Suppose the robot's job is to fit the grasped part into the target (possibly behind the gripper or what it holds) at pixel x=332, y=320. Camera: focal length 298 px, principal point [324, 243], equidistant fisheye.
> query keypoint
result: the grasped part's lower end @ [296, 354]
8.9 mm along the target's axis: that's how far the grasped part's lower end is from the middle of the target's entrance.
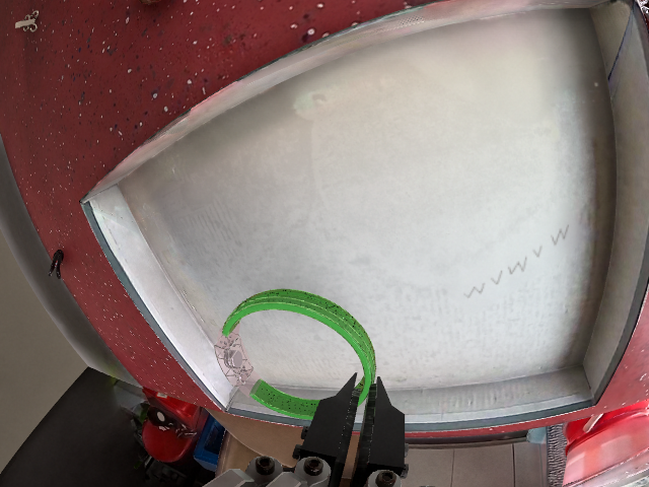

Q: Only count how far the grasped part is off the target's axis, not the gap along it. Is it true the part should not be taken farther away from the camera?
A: Yes

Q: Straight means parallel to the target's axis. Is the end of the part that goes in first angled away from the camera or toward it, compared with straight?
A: away

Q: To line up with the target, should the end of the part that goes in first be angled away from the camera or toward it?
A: toward

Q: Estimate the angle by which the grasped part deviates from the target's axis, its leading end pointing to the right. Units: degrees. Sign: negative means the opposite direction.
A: 0
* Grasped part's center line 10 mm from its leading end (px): [290, 367]
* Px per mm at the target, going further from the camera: 1.5
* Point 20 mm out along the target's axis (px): [319, 353]
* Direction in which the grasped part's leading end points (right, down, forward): [0.22, -0.33, 0.92]
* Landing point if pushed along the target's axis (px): [302, 341]
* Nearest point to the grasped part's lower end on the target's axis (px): [327, 333]
